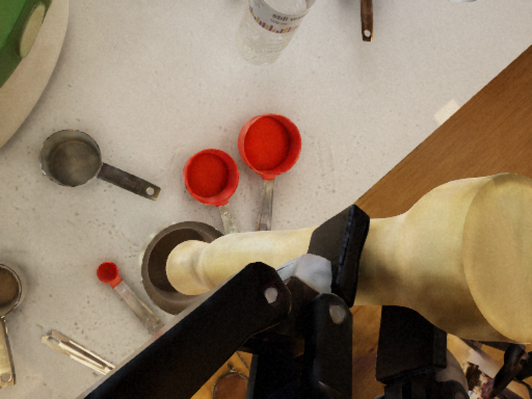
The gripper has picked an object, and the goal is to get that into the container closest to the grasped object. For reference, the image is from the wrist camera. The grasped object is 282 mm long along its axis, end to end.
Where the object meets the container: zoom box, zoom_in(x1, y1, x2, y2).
zoom_in(50, 160, 260, 370)
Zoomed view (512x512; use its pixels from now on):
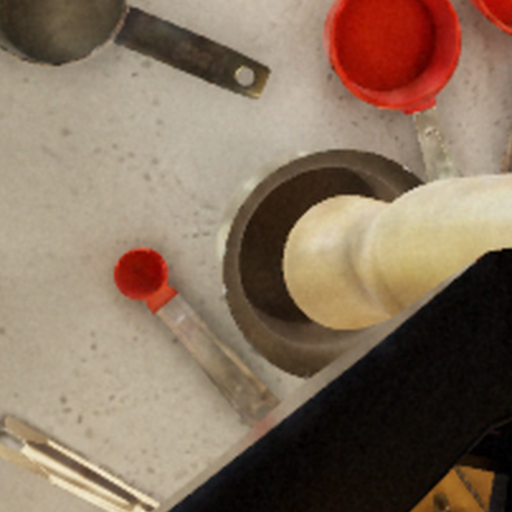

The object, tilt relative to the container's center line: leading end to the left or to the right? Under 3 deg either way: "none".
Left

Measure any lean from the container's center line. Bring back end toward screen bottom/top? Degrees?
Toward screen bottom, 4°

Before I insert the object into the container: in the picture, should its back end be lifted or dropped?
Dropped

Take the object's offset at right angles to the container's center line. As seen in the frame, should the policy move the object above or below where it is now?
Below

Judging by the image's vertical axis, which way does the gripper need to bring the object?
Down

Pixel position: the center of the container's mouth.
(342, 265)

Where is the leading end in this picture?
(348, 262)

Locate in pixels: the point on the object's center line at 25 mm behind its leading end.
(369, 261)

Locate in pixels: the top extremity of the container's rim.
(344, 151)

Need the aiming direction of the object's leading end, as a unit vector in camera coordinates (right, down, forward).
[-0.41, 0.14, 0.90]

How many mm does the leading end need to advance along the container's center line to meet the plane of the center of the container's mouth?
Unclear when looking along the axis: about 20 to 60 mm. A side view would settle it.

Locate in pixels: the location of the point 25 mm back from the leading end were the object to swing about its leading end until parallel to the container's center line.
(357, 268)

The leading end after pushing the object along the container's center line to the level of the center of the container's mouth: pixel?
(339, 256)
